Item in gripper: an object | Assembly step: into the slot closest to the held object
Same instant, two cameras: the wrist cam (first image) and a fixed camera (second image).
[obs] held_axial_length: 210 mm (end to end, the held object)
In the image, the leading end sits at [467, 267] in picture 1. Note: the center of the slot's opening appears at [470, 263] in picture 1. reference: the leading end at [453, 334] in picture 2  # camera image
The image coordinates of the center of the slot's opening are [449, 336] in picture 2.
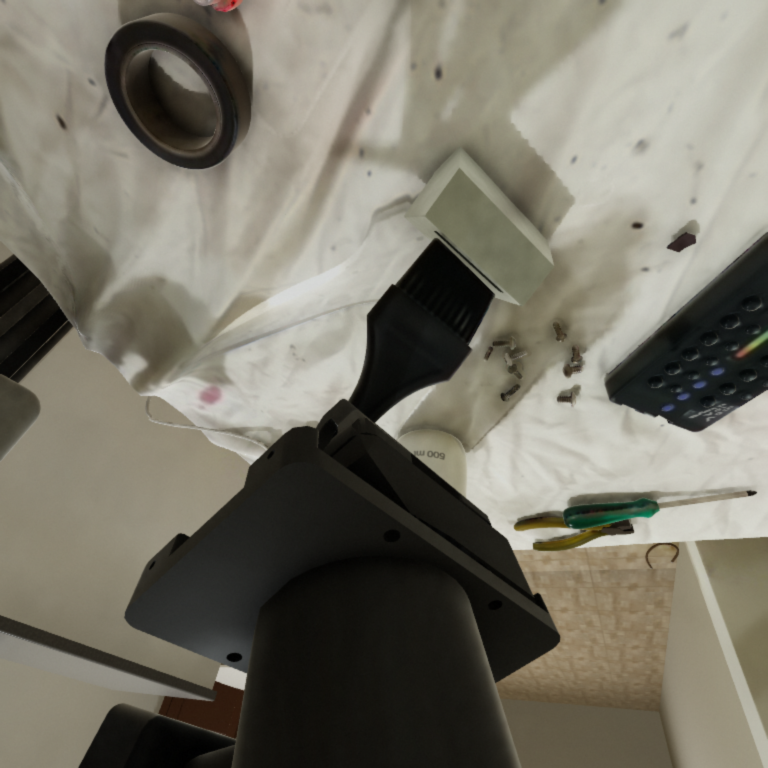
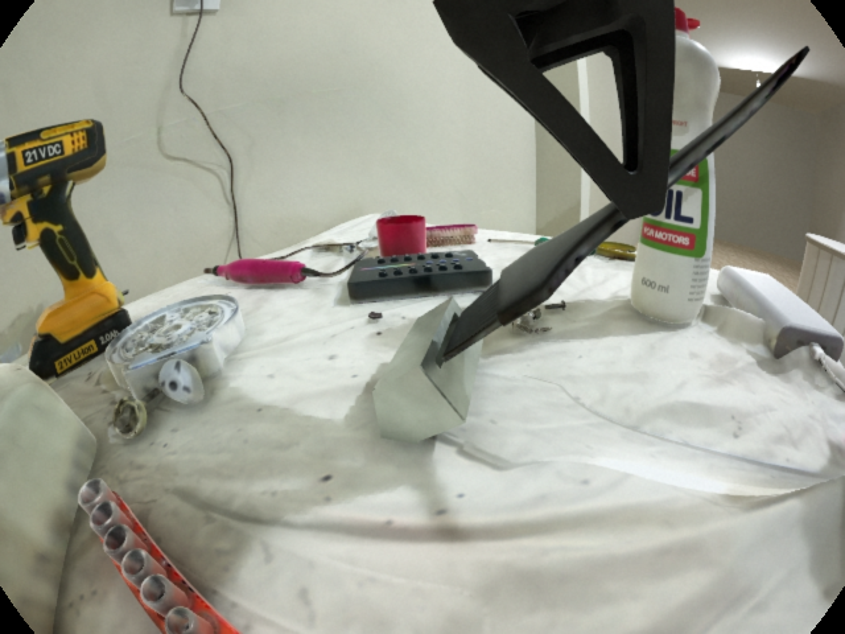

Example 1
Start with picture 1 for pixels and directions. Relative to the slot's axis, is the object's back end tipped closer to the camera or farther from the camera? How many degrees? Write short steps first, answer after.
If it were straight, the object would be seen about 79° from end-on
It's seen about 72° from end-on
Its back end leans 79 - 72 = 7° closer to the camera, so its leading end points farther from the camera
Answer: closer, 7°
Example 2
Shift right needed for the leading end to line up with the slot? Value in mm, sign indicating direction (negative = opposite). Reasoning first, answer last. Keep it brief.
Leading end at [467, 267], slot at [470, 263]
Gap along the axis ≈ 2.0 mm
Pushed straight in, it lands at [470, 263]
Its miss has a component of 0.2 px right
Scale that way ≈ 2.18 px/mm
Offset = 0.2 / 2.18 = 0.1 mm
Answer: -0.1
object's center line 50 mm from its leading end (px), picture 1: [403, 354]
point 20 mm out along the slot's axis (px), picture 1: [443, 298]
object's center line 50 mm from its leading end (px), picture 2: [550, 263]
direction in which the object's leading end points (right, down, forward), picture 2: [-0.68, 0.54, 0.49]
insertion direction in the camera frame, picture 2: [-0.76, 0.47, 0.44]
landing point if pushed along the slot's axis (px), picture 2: [449, 336]
